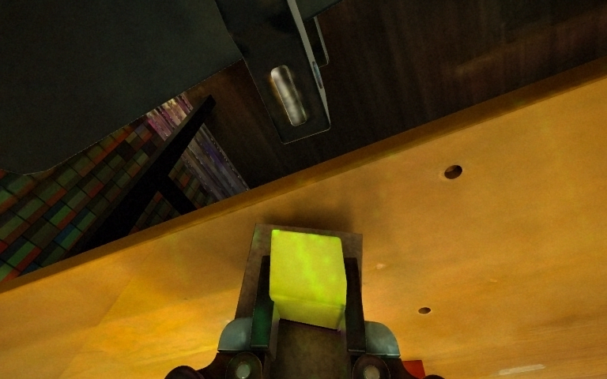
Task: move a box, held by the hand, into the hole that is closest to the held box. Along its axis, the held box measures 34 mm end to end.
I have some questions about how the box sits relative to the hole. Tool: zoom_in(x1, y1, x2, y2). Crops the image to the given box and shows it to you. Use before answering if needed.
zoom_in(240, 230, 370, 360)
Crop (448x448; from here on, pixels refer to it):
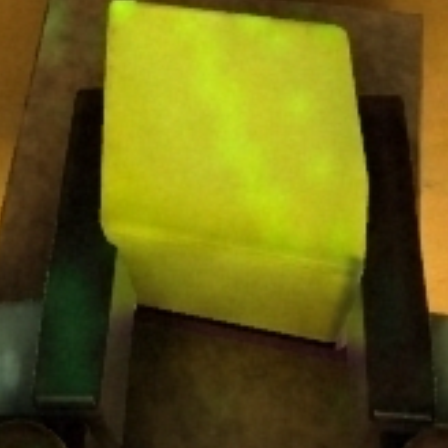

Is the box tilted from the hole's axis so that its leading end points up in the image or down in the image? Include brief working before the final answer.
Leading end at x=229, y=218
30 mm back along its center line: x=226, y=137
If it were straight, that would be at x=230, y=155
The difference has a component of 17.8 px up in the image
At about 8.54 px/mm, that's 17.8 / 8.54 = 2.1 mm
Its rear end leans asin(2.1 / 30) = 4° that way, so its leading end points down in the image
Answer: Down

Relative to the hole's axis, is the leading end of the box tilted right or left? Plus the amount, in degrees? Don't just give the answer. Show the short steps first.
Leading end at x=229, y=218
30 mm back along its center line: x=226, y=137
If it were straight, that would be at x=230, y=155
The difference has a component of 3.6 px left
At about 8.66 px/mm, that's 3.6 / 8.66 = 0.4 mm
Its rear end leans asin(0.4 / 30) = 1° that way, so its leading end points right
Answer: Right, 1°
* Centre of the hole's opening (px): x=234, y=217
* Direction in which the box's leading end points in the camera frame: [0.02, 0.59, 0.81]

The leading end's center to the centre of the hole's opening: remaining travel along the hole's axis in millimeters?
Unclear from nearly end-on: roughly 0 to 11 mm. A side view would help.
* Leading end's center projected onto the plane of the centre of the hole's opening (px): x=229, y=220
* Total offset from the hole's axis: 0.7 mm
